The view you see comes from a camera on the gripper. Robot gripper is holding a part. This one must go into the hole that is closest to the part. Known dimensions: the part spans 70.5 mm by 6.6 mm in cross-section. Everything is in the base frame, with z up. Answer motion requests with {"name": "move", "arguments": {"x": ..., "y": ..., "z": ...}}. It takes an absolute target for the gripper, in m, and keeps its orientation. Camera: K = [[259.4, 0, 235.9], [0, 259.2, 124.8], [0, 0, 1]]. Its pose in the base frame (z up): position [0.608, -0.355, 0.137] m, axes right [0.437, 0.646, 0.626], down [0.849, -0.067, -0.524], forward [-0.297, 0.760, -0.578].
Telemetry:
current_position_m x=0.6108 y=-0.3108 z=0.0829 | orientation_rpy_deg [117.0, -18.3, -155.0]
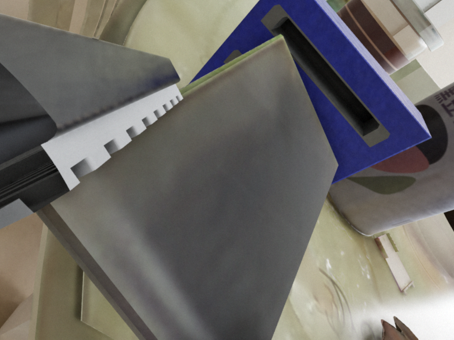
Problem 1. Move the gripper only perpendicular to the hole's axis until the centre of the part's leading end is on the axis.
{"name": "move", "arguments": {"x": 0.6081, "y": -0.3120, "z": 0.0929}}

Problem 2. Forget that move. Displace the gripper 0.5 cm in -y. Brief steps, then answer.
Now at x=0.6108 y=-0.3108 z=0.0829
Move by x=0.0000 y=-0.0050 z=0.0000
x: 0.6108 + 0.0000 = 0.6108
y: -0.3108 - 0.0050 = -0.3158
z: 0.0829 + 0.0000 = 0.0829
Answer: {"name": "move", "arguments": {"x": 0.6108, "y": -0.3158, "z": 0.0829}}
